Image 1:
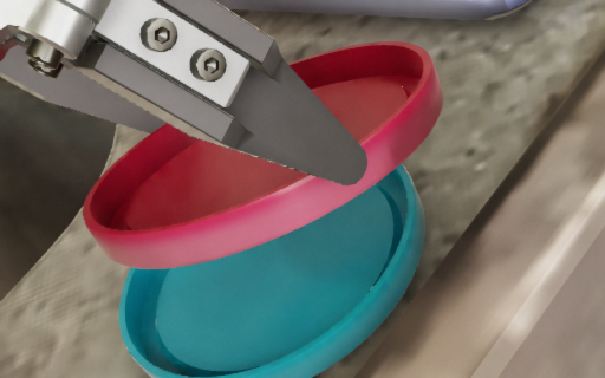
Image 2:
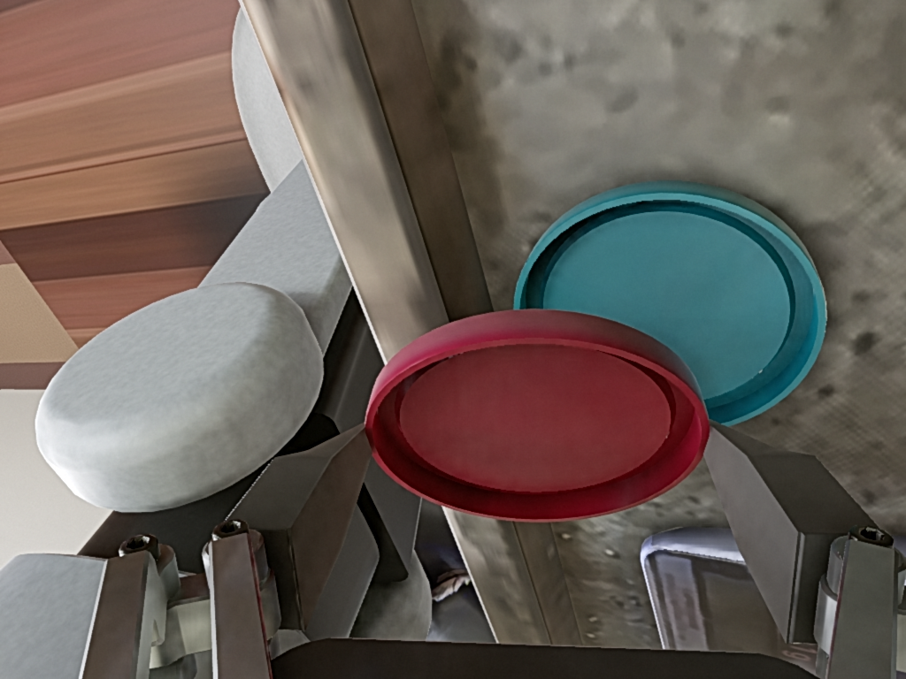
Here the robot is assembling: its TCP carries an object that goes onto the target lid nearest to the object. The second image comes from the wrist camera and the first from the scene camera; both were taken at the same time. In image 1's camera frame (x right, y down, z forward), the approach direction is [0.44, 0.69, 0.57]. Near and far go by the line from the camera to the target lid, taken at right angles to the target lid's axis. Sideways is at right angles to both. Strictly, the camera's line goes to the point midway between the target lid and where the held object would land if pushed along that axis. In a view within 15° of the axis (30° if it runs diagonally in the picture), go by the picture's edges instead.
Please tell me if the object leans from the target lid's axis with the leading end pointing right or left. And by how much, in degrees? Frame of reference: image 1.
Left, 7°
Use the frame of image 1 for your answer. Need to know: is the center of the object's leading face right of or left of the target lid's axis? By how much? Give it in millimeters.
Right, 12.4 mm
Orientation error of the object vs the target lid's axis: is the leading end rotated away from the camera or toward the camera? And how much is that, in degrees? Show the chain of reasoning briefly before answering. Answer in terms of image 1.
Leading end at x=271, y=166
10 mm back along its center line: x=252, y=126
If it were straight, that would be at x=249, y=133
The difference has a component of 6.2 px away from the camera
At about 2.49 px/mm, that's 6.2 / 2.49 = 2.5 mm
Its back end leans asin(2.5 / 10) = 14° that way, so its leading end points toward the camera
=> Toward, 14°
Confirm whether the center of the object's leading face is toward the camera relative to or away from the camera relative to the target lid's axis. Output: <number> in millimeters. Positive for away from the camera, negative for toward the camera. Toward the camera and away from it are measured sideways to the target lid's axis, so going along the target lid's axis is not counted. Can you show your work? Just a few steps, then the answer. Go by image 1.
Image 1: leading end at x=271, y=166, target lid at x=261, y=250
Image 2: leading end at x=531, y=417, target lid at x=658, y=329
Let g be the gap along the axis, d the offset away from image 1's camera, and s the offset to the right in image 1
s ≈ 12.4 mm
In image 1 it looks 13.8 mm out along the axis: 0.81 g + 0.59 d - 0.01 s = 13.8
In image 2 it looks -28.1 mm across the axis (right is positive): 0.95 d - 0.32 s = -28.1
Solving: g = 35.7 mm, d = -25.4 mm
=> -25.4
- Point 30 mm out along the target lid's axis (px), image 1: x=203, y=165
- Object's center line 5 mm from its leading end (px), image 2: x=532, y=434
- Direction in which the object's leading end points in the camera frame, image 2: [0.07, -0.76, 0.65]
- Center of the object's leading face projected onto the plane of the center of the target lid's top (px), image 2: x=556, y=331
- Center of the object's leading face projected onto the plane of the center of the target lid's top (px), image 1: x=341, y=276
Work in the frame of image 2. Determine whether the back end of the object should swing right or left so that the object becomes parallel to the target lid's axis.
Left
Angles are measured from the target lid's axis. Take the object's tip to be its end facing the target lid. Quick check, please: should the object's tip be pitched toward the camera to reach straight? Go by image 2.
No
